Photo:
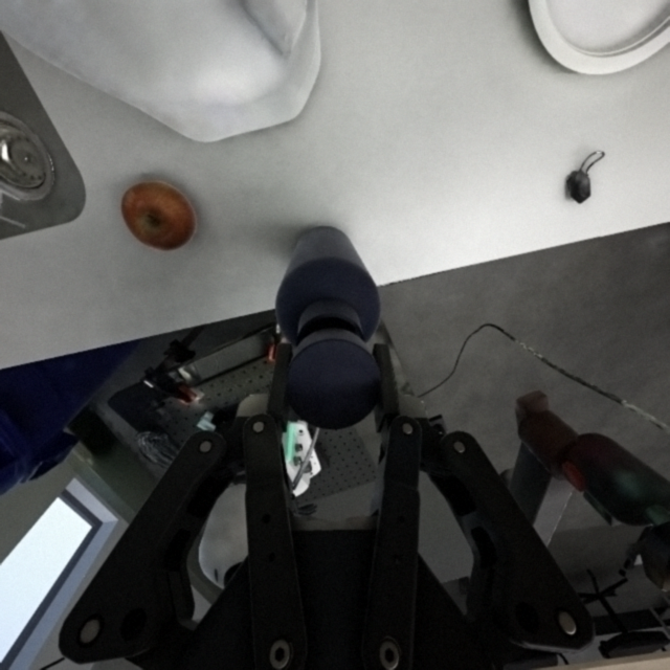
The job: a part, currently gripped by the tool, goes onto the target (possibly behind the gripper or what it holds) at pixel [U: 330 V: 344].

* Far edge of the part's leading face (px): x=334, y=404
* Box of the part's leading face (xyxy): [291, 327, 372, 404]
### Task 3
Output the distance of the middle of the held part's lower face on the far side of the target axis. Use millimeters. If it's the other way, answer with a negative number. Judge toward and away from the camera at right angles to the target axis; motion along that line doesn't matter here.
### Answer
9
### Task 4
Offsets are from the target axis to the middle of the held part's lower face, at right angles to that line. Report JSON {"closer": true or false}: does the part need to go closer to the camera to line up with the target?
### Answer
{"closer": true}
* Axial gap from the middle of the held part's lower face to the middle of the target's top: 9 mm
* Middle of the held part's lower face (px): x=332, y=367
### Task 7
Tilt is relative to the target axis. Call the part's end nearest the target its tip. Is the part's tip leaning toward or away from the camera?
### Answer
It's leaning away from the camera.
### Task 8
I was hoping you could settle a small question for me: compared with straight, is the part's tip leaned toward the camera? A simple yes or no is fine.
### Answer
No
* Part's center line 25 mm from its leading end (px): x=333, y=385
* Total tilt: 16 degrees
